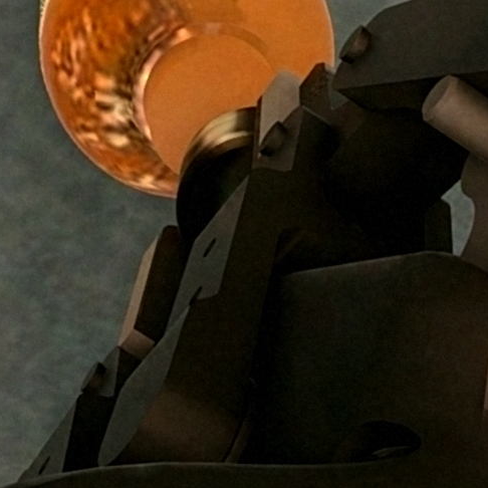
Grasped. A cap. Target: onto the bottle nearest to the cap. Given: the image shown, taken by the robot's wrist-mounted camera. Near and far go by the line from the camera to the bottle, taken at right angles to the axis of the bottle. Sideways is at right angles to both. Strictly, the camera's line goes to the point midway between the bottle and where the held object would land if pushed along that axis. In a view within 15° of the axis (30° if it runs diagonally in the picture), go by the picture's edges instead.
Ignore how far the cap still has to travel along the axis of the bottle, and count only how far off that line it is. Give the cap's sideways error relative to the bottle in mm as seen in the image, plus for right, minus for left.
+2 mm
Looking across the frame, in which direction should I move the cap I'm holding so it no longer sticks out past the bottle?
To the left.
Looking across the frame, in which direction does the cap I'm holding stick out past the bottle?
To the right.
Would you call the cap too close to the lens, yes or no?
No
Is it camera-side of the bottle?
No.
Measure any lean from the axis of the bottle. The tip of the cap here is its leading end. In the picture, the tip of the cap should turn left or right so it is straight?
left
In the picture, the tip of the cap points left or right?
right
